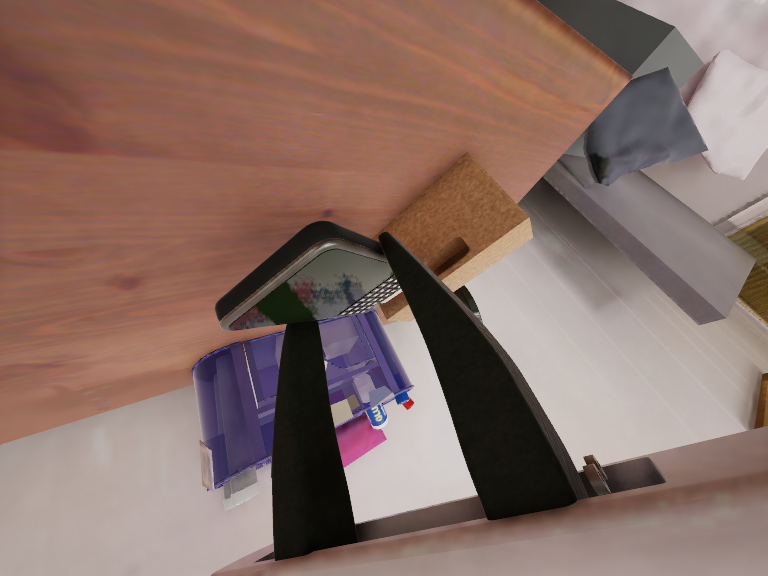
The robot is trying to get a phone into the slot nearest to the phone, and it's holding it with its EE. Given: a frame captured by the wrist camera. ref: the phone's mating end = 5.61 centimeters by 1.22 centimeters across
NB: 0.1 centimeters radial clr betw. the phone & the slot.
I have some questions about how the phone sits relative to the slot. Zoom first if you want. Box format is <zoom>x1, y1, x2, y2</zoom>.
<zoom>130, 50, 540, 460</zoom>
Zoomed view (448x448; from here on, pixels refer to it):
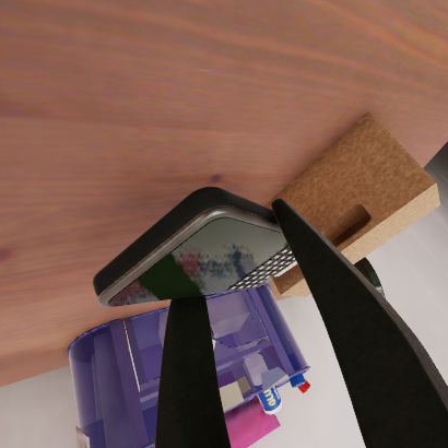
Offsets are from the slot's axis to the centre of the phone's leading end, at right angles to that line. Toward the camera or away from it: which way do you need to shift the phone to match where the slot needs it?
Toward
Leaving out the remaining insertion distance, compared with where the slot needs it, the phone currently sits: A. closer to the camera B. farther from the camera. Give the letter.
B
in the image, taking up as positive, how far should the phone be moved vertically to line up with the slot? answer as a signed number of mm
+19.3 mm
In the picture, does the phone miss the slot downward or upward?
It misses downward in the picture.
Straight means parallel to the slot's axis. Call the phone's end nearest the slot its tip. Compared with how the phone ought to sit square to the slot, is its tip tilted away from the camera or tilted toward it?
Away from the camera
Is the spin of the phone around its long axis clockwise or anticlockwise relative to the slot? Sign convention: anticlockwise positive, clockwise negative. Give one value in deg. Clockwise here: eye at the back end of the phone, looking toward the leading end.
-3
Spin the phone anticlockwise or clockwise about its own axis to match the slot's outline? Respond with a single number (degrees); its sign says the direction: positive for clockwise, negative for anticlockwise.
-3
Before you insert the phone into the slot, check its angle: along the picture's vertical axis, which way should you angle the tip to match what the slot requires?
Down
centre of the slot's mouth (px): [327, 240]
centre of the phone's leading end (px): [288, 259]
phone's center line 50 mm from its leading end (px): [241, 257]
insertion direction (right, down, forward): [0.54, 0.13, 0.83]
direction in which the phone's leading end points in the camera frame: [0.49, 0.02, 0.87]
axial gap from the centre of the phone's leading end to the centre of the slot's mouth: 8.8 mm
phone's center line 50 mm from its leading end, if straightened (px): [237, 245]
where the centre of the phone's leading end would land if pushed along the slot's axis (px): [295, 261]
